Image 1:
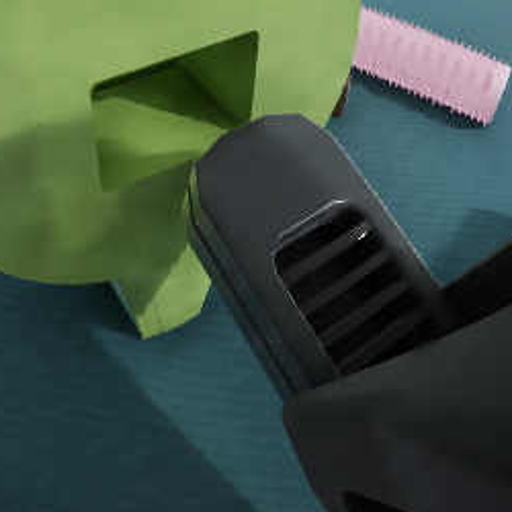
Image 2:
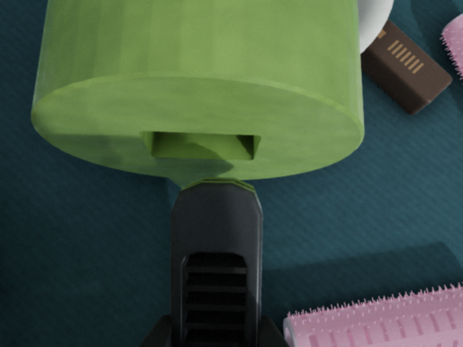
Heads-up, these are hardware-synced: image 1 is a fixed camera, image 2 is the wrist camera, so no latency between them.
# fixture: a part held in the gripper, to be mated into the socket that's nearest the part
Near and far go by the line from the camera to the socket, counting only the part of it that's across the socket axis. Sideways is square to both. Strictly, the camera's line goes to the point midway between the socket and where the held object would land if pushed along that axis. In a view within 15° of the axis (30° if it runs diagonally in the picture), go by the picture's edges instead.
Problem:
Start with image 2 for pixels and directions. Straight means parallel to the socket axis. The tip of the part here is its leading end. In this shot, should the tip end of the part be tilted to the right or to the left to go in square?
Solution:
It should be tilted to the right.
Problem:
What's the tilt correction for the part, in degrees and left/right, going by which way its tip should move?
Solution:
2° right
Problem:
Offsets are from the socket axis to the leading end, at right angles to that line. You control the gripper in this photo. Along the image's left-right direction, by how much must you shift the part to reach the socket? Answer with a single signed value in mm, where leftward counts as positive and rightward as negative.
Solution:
+4 mm
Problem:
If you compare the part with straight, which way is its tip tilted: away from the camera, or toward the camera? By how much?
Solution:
Toward the camera, 18 degrees
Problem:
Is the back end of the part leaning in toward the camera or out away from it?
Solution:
away
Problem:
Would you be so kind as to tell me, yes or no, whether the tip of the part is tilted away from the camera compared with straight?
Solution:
No
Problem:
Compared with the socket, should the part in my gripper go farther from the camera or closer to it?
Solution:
It should go closer to the camera.
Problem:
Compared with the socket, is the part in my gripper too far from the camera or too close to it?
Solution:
It's too far from the camera.
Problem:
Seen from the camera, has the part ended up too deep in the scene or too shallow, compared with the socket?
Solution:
Too deep
